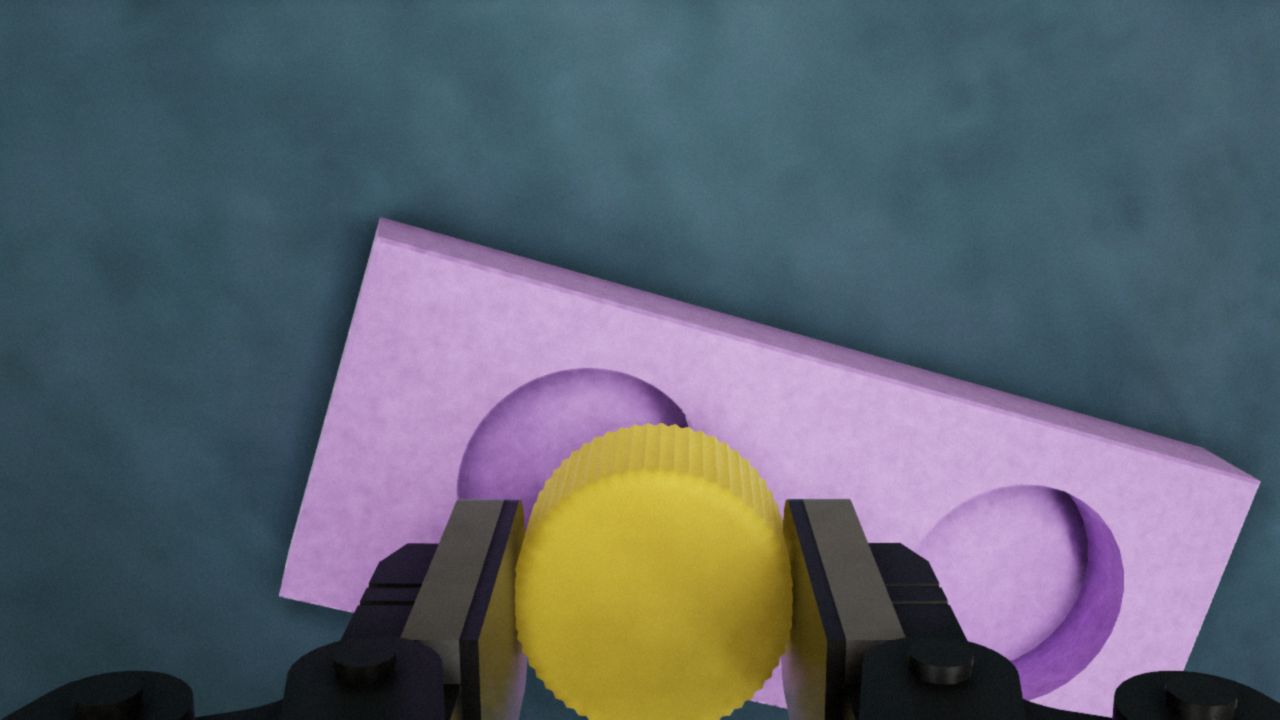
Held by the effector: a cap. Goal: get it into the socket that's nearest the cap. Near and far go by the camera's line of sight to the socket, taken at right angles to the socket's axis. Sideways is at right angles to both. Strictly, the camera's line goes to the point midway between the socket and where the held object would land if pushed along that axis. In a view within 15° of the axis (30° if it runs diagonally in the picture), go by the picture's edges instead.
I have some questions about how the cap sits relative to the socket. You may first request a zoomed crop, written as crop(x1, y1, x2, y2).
crop(290, 120, 890, 720)
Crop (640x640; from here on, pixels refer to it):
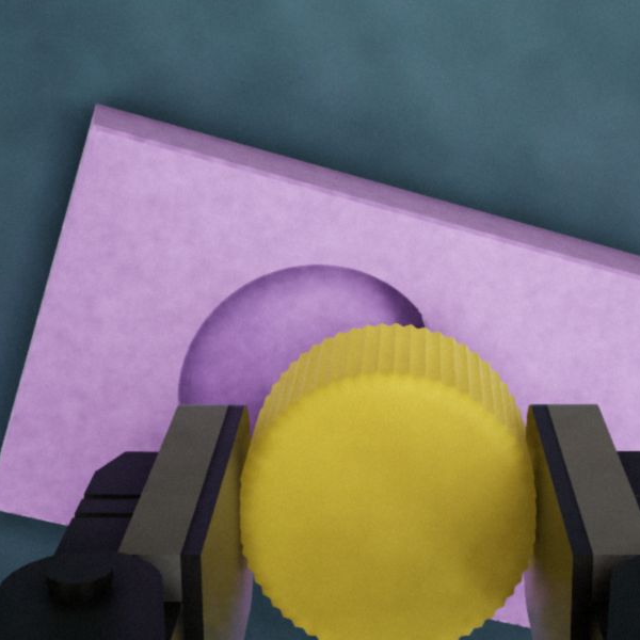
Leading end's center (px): [390, 455]
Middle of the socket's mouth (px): [314, 395]
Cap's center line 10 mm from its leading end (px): [388, 489]
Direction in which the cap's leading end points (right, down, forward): [0.03, -0.21, 0.98]
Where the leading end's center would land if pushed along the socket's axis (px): [361, 390]
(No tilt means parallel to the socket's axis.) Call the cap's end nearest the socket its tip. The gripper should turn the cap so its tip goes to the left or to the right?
So the tip goes to the left.
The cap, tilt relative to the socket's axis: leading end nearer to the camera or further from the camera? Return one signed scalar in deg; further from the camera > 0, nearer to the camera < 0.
5
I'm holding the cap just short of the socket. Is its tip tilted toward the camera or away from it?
Away from the camera.
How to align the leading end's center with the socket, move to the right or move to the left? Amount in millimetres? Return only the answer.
5.5 mm left
